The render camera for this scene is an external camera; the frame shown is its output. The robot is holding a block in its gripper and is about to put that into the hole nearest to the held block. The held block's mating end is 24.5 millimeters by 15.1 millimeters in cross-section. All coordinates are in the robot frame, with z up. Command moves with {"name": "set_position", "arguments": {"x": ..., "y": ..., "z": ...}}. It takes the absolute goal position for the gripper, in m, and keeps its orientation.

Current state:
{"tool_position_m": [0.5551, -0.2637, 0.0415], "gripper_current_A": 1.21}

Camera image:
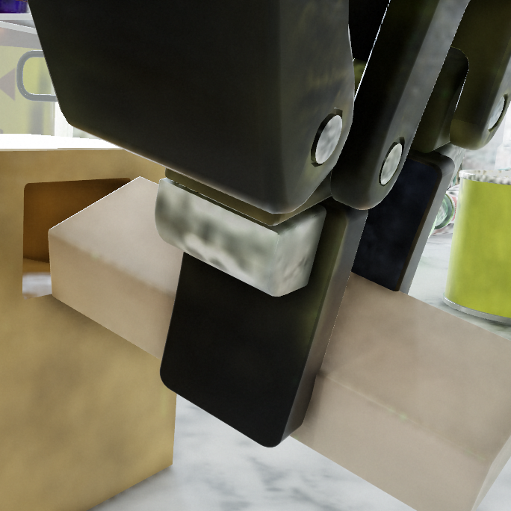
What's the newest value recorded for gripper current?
1.21 A
